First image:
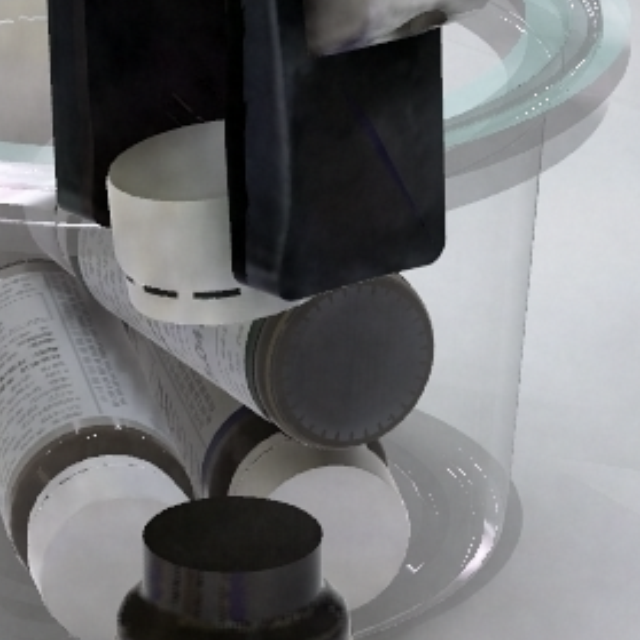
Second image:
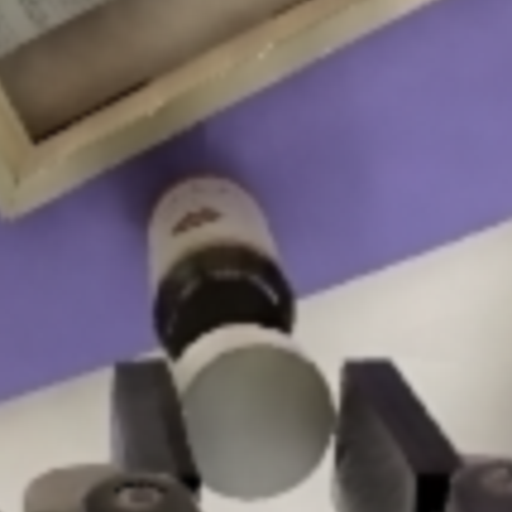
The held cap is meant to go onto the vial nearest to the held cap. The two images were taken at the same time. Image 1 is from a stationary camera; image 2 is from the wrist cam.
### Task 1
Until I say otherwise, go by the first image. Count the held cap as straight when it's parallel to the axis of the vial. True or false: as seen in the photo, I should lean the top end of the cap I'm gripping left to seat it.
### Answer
False

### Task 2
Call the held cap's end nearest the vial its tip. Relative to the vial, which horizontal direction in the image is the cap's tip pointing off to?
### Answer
Right

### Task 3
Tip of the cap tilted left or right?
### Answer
Right
